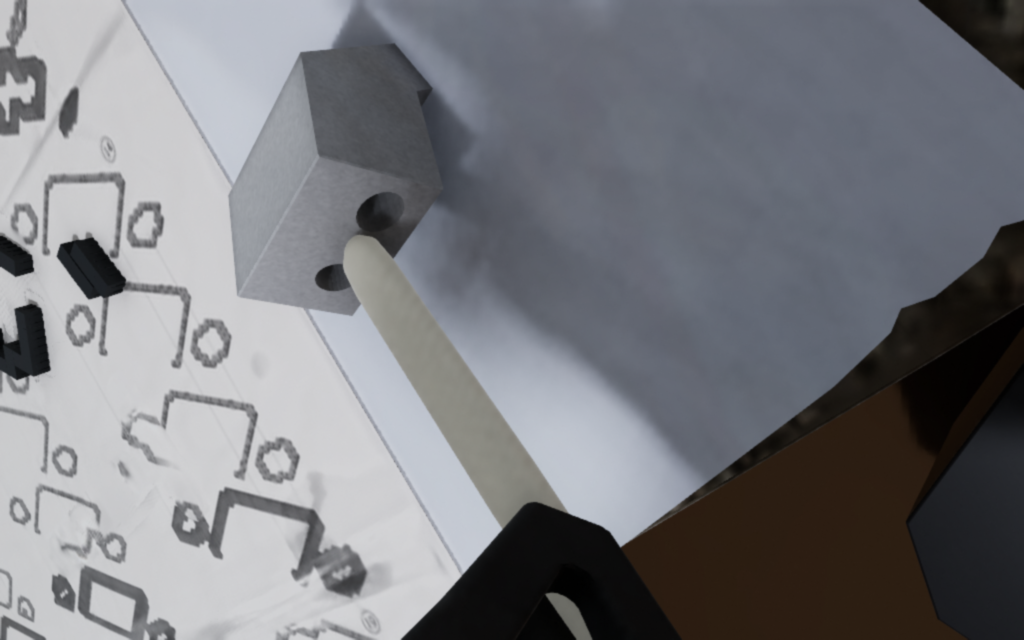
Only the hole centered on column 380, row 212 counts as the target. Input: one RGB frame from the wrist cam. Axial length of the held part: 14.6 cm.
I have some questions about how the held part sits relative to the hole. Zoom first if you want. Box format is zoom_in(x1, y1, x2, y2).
zoom_in(210, 140, 530, 460)
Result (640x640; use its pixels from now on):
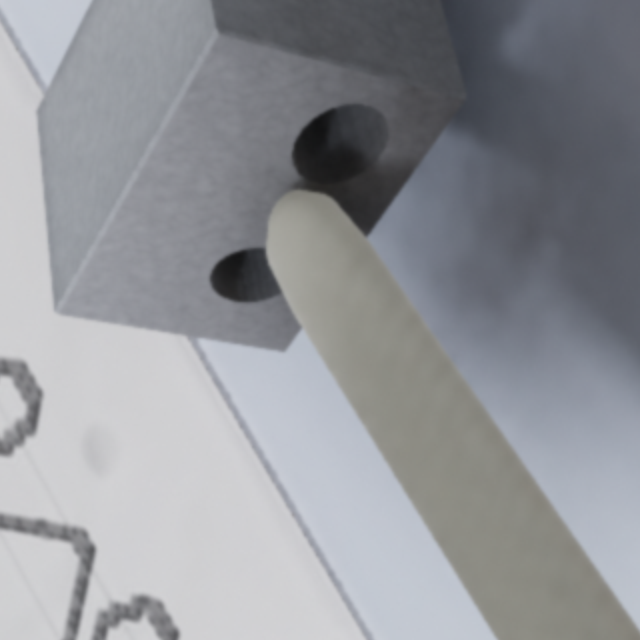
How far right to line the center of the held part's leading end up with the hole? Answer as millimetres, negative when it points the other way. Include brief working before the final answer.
Leading end at (290, 215), hole at (340, 144)
Gap along the axis ≈ 2.1 mm
Pushed straight in, it lands at (287, 202)
Its miss has a component of 63.2 px left
Scale that way ≈ 9.0 px/mm
Offset = 63.2 / 9.0 = 7.0 mm
So: +7.0
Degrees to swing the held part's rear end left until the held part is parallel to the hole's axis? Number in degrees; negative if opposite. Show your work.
Leading end at (290, 215)
50 mm back along its center line: (479, 500)
If it were straight, that would be at (363, 600)
The difference has a component of 132.7 px right
At about 10.48 px/mm, that's 132.7 / 10.48 = 12.7 mm
Its rear end leans asin(12.7 / 50) = 15° that way, so its leading end points left
So: +15
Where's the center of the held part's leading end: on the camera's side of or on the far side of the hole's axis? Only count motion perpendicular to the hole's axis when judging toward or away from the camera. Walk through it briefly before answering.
Leading end at (290, 215), hole at (340, 144)
Gap along the axis ≈ 2.1 mm
Pushed straight in, it lands at (287, 202)
Its miss has a component of 46.8 px away from the camera
Scale that way ≈ 5.99 px/mm
Offset = 46.8 / 5.99 = 7.8 mm
So: Far side
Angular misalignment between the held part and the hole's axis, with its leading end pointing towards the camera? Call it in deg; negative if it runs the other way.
-12
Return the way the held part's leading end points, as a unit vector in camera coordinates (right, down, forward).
[-0.47, -0.59, 0.65]
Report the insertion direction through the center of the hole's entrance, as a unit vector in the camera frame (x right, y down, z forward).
[-0.24, -0.80, 0.56]
